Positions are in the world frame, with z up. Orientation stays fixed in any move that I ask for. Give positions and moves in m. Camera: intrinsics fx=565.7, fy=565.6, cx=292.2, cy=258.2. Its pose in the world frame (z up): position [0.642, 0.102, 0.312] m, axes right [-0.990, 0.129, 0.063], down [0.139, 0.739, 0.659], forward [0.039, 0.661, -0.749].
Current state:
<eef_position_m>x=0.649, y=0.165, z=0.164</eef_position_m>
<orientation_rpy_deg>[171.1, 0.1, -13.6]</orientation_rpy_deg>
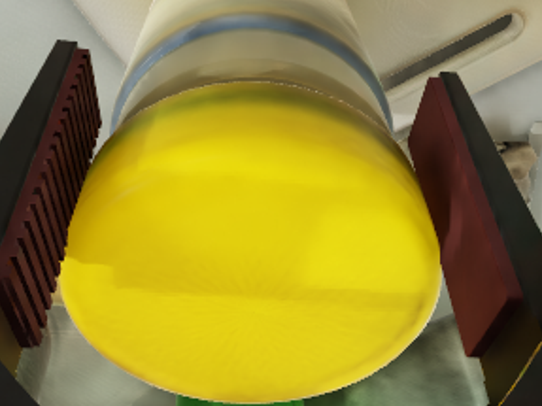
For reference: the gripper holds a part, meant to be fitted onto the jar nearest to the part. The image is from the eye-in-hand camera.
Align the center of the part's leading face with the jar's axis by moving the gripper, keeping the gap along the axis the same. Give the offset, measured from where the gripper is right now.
x=-0.001, y=-0.001, z=0.000

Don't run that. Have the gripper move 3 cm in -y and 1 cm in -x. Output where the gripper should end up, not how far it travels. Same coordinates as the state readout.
x=0.639, y=0.135, z=0.164

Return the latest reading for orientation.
[171.1, 0.1, -13.6]
